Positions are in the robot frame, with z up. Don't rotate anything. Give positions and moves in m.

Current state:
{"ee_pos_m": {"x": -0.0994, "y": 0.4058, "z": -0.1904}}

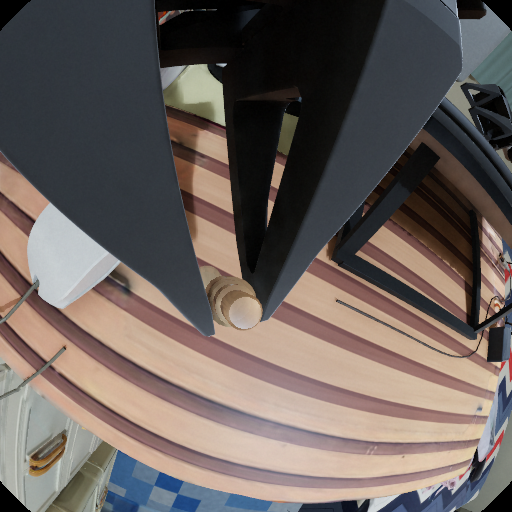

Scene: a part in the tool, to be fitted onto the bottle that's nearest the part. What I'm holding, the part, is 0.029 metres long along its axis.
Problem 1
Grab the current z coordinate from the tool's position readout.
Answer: -0.1904 m
